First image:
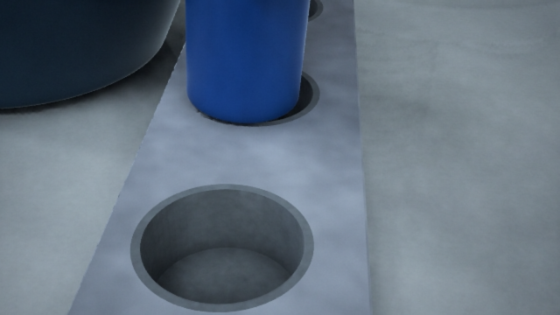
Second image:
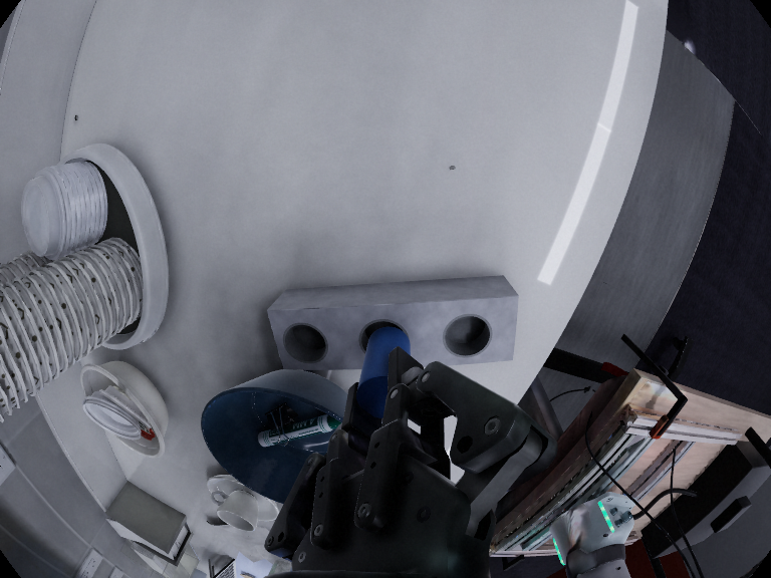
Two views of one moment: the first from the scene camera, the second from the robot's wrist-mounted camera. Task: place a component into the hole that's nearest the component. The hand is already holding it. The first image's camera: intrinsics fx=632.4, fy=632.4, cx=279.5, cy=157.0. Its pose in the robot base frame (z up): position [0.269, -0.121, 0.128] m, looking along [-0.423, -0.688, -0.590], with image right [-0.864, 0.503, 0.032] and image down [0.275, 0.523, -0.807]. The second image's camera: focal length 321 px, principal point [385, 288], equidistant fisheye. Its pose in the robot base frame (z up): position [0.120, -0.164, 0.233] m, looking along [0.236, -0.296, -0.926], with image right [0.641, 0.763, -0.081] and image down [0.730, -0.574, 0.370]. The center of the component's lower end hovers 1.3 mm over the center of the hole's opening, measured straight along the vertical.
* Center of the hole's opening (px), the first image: [254, 90]
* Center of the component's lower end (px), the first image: [243, 92]
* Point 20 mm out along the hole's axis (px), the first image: [254, 21]
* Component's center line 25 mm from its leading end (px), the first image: [247, 3]
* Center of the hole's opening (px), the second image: [383, 341]
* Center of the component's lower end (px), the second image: [389, 345]
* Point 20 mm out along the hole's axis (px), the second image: [381, 357]
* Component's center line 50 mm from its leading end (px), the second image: [384, 387]
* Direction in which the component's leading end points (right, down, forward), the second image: [0.06, -0.32, 0.95]
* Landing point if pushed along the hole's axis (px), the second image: [389, 344]
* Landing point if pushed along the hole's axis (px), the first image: [243, 96]
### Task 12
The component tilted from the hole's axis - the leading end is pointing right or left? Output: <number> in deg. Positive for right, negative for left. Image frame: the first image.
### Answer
-3
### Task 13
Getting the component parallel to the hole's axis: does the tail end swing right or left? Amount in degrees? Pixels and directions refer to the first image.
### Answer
Left, 3°
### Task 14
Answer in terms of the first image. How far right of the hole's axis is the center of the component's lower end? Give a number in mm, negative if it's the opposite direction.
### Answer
-3.0
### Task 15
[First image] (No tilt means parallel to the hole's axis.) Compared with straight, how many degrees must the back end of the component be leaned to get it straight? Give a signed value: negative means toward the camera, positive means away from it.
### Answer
+2°
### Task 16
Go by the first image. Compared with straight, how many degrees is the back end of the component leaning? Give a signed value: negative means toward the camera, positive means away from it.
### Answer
-2°
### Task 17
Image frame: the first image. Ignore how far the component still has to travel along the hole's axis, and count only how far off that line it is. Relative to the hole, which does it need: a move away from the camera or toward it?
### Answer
away
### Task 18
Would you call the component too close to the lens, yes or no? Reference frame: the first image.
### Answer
Yes
